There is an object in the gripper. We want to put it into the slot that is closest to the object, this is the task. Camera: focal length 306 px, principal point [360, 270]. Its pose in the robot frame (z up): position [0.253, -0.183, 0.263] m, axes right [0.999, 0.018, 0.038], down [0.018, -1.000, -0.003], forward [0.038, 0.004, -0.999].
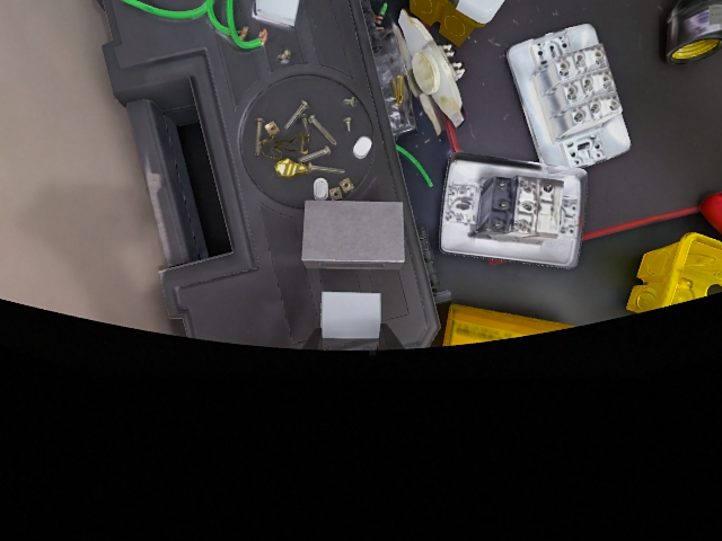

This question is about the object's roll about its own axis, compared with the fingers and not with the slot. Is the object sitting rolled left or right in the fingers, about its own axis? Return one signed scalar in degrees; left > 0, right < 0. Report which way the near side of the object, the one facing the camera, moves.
-7
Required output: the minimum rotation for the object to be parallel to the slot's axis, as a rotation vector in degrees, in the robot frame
[0, 0, -1]
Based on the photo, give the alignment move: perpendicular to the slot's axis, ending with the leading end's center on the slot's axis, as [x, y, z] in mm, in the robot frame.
[0.0, -1.2, -4.3]
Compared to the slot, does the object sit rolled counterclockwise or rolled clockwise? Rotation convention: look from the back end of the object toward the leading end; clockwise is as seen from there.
Clockwise
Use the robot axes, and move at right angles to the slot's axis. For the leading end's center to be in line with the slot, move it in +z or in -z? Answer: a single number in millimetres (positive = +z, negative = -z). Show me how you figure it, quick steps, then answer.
Move right ≈ 0.0 mm, along [1.00, 0.00, 0.01]
Move away from the camera ≈ 4.5 mm, along [0.01, -0.26, -0.97]
z: 0.0 × 0.01 + 4.5 × -0.97 = -4.4 mm
So: -4.4
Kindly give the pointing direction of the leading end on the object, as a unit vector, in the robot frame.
[-0.01, 0.97, -0.26]
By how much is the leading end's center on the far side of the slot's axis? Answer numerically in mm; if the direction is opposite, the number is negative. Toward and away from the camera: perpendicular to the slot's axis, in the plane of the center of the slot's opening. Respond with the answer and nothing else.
-4.5
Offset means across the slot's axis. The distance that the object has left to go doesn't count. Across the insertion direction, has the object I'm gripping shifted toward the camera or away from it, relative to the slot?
It has shifted toward the camera.
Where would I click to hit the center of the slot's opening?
[351, 265]
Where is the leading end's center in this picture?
[351, 292]
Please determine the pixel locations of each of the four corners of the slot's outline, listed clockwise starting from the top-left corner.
[319, 262], [384, 263], [383, 267], [320, 266]
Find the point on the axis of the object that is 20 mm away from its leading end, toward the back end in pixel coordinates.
[351, 336]
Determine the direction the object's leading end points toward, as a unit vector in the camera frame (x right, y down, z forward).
[0.00, -0.96, 0.26]
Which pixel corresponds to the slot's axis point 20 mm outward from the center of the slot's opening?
[351, 305]
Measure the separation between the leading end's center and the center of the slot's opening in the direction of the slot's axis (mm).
14.7 mm
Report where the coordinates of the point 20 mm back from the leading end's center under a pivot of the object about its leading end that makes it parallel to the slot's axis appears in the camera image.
[350, 336]
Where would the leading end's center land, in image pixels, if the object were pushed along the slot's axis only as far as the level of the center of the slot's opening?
[351, 262]
